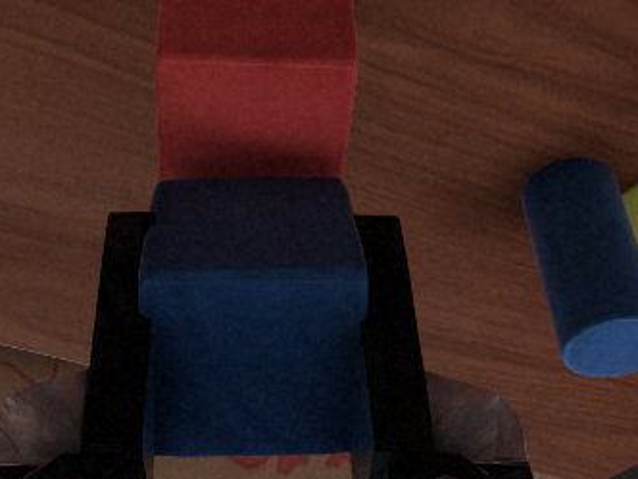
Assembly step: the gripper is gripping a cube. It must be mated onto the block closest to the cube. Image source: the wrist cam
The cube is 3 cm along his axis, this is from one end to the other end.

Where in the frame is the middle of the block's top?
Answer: (249, 203)

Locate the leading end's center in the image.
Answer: (249, 257)

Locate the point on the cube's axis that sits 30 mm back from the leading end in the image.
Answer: (252, 368)

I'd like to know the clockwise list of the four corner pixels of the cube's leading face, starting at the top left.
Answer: (152, 174), (345, 172), (339, 334), (160, 336)

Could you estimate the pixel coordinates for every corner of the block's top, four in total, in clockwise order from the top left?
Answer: (151, 58), (360, 65), (323, 313), (164, 309)

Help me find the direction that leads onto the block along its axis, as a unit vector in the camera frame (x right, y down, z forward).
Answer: [-0.01, -0.71, 0.70]

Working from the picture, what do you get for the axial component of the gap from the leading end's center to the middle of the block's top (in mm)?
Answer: 7.7 mm

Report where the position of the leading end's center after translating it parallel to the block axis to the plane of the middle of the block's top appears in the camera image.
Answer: (250, 221)

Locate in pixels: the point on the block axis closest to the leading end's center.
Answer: (249, 240)

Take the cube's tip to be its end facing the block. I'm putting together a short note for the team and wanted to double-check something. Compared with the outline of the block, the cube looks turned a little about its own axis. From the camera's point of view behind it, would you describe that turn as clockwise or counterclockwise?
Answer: Counterclockwise

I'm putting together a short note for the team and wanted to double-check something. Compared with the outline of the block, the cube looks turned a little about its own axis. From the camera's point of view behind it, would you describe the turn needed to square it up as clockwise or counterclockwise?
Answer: Clockwise

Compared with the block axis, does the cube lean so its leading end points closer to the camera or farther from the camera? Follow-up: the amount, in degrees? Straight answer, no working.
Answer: farther, 22°

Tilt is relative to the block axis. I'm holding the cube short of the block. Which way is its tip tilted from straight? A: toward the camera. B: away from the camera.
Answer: B

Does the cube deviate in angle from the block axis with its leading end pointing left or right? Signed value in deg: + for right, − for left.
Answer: -1

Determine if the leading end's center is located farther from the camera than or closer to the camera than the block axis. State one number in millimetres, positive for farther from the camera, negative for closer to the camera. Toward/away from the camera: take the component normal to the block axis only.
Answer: 4.3

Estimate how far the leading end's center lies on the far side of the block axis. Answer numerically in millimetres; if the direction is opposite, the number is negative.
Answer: 4.3
